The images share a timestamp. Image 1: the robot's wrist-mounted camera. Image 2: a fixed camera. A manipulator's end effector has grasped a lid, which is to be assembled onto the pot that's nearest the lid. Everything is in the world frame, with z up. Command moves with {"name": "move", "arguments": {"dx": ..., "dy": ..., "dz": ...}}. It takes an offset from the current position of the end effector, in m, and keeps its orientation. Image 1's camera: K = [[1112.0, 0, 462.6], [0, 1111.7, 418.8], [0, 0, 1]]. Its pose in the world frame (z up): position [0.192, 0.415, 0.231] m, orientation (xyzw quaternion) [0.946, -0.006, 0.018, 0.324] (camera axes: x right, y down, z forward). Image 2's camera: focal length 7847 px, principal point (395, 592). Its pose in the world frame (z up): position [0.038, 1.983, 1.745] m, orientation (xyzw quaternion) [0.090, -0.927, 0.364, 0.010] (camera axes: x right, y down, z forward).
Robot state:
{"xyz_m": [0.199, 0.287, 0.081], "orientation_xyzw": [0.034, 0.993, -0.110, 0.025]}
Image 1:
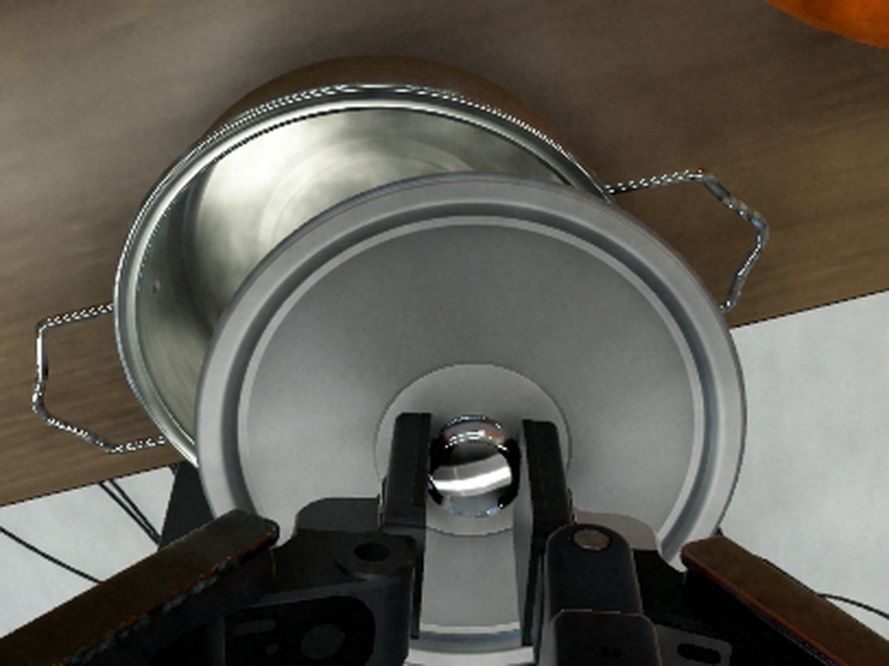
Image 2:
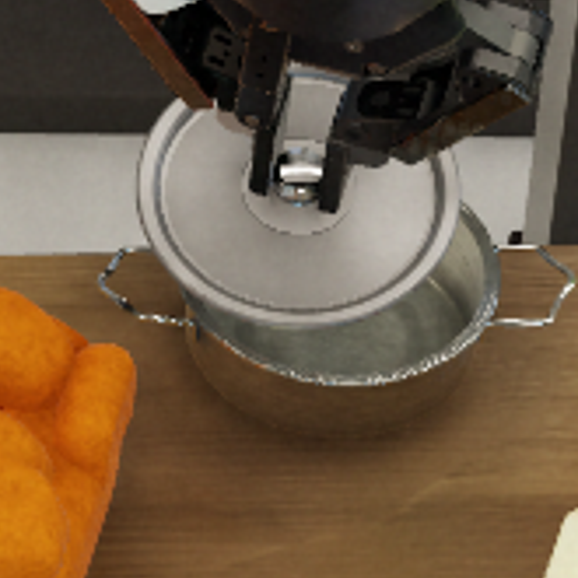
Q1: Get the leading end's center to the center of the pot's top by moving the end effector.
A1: {"name": "move", "arguments": {"dx": -0.016, "dy": 0.008, "dz": -0.016}}

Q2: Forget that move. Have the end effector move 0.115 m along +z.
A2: {"name": "move", "arguments": {"dx": 0.000, "dy": 0.000, "dz": 0.115}}
